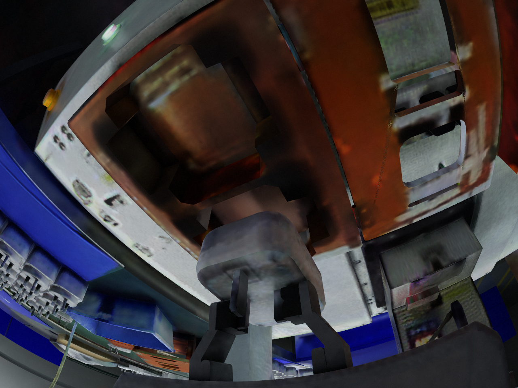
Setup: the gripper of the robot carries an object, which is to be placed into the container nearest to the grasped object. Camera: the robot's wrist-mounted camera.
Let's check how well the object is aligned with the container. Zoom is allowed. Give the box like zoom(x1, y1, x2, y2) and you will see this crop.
zoom(130, 50, 430, 350)
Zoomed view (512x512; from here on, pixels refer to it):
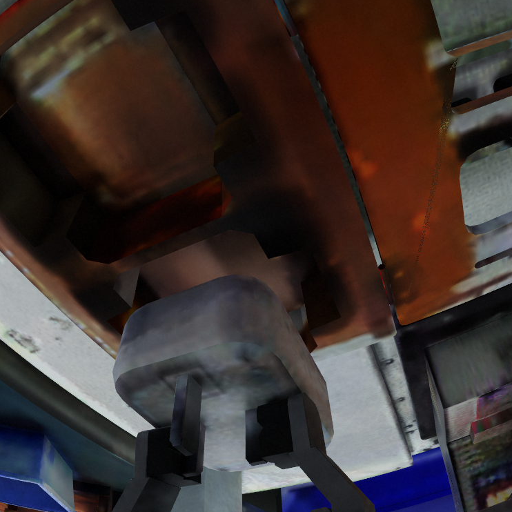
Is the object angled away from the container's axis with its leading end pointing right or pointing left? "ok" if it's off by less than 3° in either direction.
ok
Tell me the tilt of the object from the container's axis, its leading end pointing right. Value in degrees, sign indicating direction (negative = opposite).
1
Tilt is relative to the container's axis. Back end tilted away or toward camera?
toward
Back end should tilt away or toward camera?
away
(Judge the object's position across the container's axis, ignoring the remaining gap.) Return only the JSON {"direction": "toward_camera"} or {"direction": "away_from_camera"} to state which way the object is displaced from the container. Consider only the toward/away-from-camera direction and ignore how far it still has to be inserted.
{"direction": "toward_camera"}
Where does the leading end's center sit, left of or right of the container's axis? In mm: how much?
3.9 mm right
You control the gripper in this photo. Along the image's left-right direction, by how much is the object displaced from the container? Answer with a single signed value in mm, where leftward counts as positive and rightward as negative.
-3.9 mm
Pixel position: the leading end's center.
(233, 356)
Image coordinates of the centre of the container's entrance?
(223, 321)
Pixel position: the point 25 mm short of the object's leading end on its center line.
(232, 412)
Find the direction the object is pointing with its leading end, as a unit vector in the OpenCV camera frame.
[0.03, -0.58, 0.81]
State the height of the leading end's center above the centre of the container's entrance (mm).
22.4
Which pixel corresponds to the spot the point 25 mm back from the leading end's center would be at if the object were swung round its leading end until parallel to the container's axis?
(234, 415)
